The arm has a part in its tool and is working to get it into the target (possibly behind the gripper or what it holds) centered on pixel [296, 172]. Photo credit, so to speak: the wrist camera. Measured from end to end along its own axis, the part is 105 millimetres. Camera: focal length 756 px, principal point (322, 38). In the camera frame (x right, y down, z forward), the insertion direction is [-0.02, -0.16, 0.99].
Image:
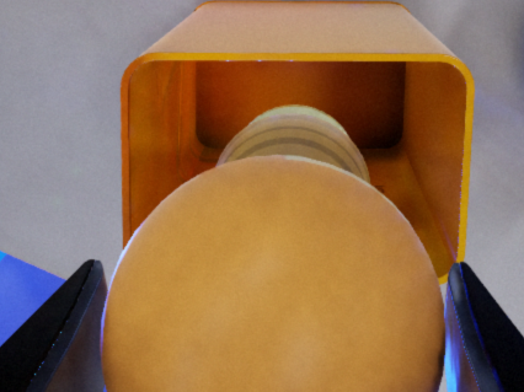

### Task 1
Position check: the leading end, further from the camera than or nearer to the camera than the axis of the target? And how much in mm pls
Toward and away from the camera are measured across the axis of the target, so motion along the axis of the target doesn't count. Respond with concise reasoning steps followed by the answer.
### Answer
Leading end at (294, 166), target at (296, 172)
Gap along the axis ≈ 2.3 mm
Pushed straight in, it lands at (294, 162)
Its miss has a component of 9.7 px nearer to the camera
Scale that way ≈ 3.92 px/mm
Offset = 9.7 / 3.92 = 2.5 mm
=> Nearer, 2.5 mm
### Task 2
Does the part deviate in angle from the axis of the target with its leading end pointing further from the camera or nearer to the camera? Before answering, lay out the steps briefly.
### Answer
If it were straight, the part would be seen about 19° from end-on
It's seen about 15° from end-on
Its tail end leans 19 - 15 = 4° nearer to the camera, so its leading end points further from the camera
=> Further
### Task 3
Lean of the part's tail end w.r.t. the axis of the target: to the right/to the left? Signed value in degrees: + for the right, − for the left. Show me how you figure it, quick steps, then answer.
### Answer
Leading end at (294, 166)
50 mm back along its center line: (285, 238)
If it were straight, that would be at (288, 257)
The difference has a component of 4.2 px to the left
At about 5.69 px/mm, that's 4.2 / 5.69 = 0.7 mm
Its tail end leans asin(0.7 / 50) = 1° that way, so its leading end points to the right
=> -1
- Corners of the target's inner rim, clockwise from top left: (124, 59), (467, 61), (458, 280), (131, 279)
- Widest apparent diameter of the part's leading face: 124 px
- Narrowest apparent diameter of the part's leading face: 121 px
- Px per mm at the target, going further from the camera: 3.9
